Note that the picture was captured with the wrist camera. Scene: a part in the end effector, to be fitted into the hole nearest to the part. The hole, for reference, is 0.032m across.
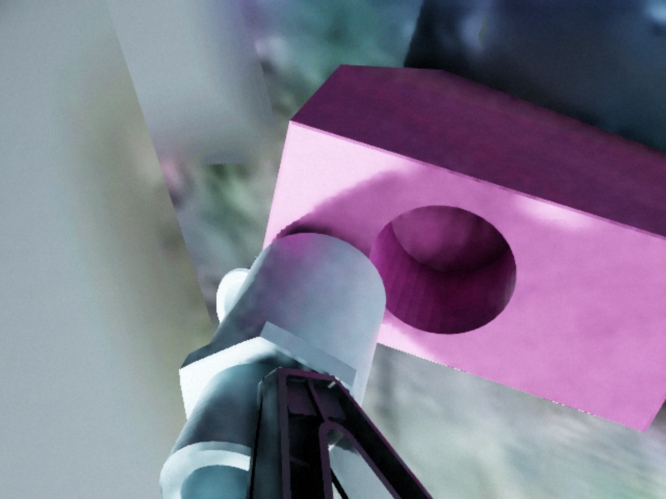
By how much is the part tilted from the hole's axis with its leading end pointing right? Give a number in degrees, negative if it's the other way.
-3
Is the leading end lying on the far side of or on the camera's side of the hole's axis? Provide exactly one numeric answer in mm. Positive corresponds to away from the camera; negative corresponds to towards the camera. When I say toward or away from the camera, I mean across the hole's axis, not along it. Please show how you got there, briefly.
Leading end at (317, 292), hole at (441, 272)
Gap along the axis ≈ 4.6 mm
Pushed straight in, it lands at (322, 282)
Its miss has a component of 50.6 px away from the camera
Scale that way ≈ 3.82 px/mm
Offset = 50.6 / 3.82 = 13.2 mm
Answer: 13.2
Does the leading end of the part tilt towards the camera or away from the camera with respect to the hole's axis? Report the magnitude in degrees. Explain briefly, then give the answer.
If it were straight, the part would be seen about 34° from end-on
It's seen about 36° from end-on
Its rear end leans 36 - 34 = 2° away from the camera, so its leading end points towards the camera
Answer: Towards, 2°
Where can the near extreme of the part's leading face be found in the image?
(335, 236)
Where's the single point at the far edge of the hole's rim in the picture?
(417, 329)
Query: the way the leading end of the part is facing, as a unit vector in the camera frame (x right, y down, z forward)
[0.20, -0.50, 0.84]
